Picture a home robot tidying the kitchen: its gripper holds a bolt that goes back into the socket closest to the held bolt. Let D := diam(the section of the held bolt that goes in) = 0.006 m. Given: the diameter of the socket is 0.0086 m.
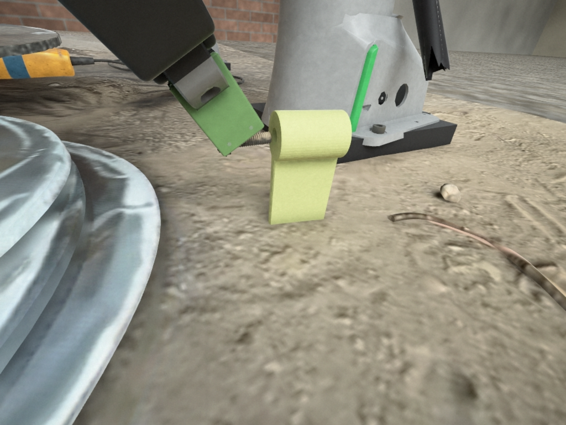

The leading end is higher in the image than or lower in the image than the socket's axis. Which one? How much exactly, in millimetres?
0 mm
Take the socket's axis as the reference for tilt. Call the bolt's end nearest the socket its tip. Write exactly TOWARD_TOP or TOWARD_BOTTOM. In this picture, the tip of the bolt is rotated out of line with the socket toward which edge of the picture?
TOWARD_TOP
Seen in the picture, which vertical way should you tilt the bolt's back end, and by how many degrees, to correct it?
Up, 5°
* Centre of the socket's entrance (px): (274, 136)
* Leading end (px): (270, 137)
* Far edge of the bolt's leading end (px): (268, 137)
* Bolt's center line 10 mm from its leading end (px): (250, 139)
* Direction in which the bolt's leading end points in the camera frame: [0.95, -0.18, 0.24]
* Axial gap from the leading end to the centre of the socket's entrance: 2 mm
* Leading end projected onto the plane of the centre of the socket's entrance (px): (274, 137)
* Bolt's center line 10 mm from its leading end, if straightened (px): (250, 138)
